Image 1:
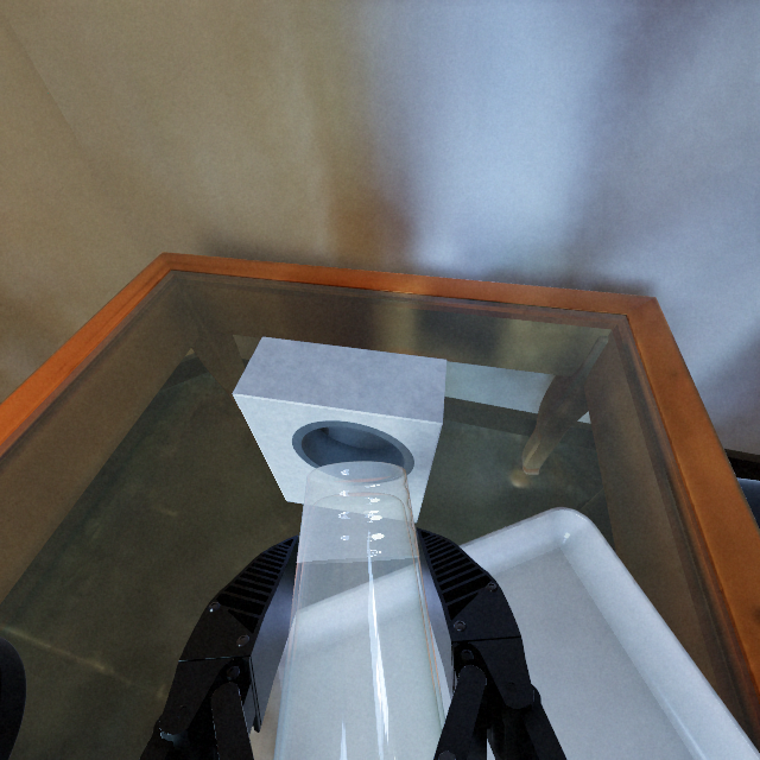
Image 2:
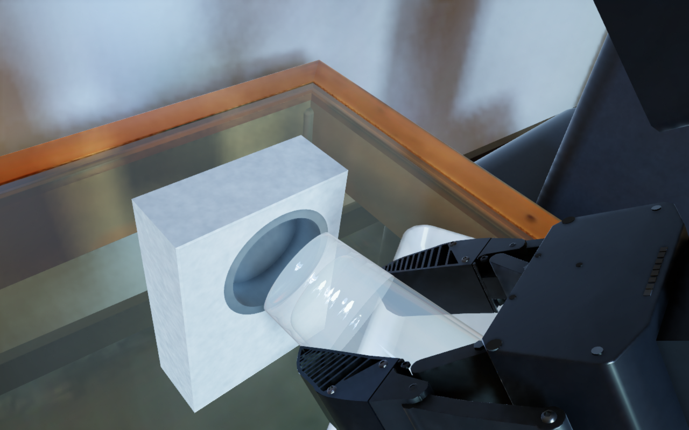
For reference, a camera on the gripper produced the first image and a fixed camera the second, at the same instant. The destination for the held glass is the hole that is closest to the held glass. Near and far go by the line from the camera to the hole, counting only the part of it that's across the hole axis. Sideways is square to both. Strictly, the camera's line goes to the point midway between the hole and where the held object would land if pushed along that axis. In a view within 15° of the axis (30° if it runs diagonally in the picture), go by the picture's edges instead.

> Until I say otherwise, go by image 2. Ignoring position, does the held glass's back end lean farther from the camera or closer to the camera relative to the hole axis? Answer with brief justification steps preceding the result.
If it were straight, the held glass would be seen about 60° from end-on
It's seen about 76° from end-on
Its back end leans 76 - 60 = 16° farther from the camera, so its leading end points closer to the camera
=> farther
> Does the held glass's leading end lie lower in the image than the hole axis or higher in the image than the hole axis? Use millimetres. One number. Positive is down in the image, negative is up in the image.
-3.4
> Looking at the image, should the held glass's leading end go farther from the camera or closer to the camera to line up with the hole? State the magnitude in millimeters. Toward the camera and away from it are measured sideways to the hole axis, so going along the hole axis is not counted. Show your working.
Image 2: leading end at (296, 270), hole at (279, 263)
Image 1: leading end at (357, 472), hole at (352, 455)
Let g be the gap along the axis, d the offset away from image 2's camera, and s the offset downward in image 2
s ≈ -3.4 mm
In image 2 it looks 8.7 mm out along the axis: 0.85 g + 0.53 d = 8.7
In image 1 it looks 4.2 mm across the axis (right is positive): 0.65 d - 0.76 s = 4.2
Solving: g = 8.7 mm, d = 2.5 mm
=> closer, 2.5 mm
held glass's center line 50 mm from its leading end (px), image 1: (359, 587)
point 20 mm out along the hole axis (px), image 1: (343, 492)
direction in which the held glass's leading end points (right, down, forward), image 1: [-0.05, -0.88, 0.46]
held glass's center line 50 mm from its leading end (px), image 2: (376, 336)
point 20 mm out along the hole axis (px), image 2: (304, 288)
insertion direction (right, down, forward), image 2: [-0.67, -0.54, 0.51]
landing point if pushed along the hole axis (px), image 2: (285, 260)
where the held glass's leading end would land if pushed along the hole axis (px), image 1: (360, 457)
